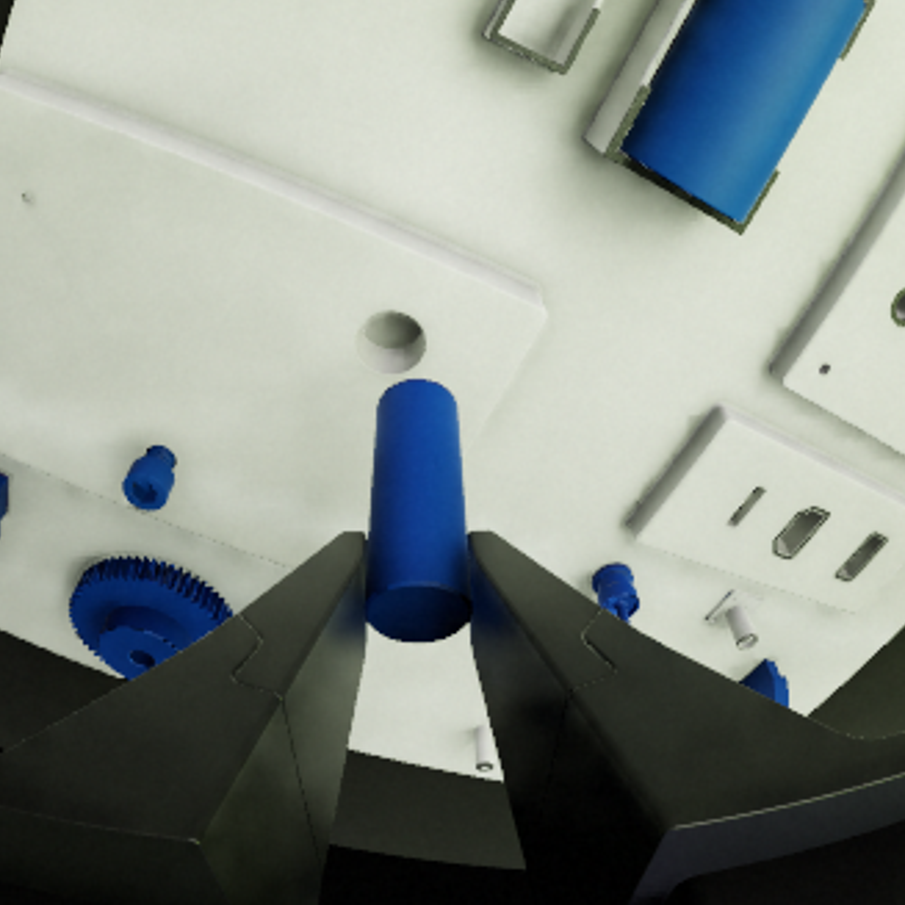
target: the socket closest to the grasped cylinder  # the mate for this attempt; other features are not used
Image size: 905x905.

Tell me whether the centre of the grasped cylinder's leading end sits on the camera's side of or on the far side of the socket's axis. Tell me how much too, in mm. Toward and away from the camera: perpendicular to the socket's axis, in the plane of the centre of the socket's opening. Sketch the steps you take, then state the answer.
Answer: Leading end at (417, 409), socket at (390, 343)
Gap along the axis ≈ 32.3 mm
Pushed straight in, it lands at (417, 338)
Its miss has a component of 6.6 px towards the camera
Scale that way ≈ 3.77 px/mm
Offset = 6.6 / 3.77 = 1.8 mm
Answer: camera's side, 1.8 mm

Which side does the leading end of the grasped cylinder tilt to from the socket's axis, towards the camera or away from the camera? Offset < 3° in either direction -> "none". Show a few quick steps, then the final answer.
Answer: If it were straight, the grasped cylinder would be seen about 32° from end-on
It's seen about 38° from end-on
Its back end leans 38 - 32 = 6° away from the camera, so its leading end points towards the camera
Answer: towards

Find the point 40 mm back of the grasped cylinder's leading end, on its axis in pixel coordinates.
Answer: (417, 568)

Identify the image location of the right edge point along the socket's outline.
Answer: (425, 344)

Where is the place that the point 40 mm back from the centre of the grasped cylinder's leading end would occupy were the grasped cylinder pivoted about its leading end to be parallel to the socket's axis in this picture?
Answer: (418, 548)
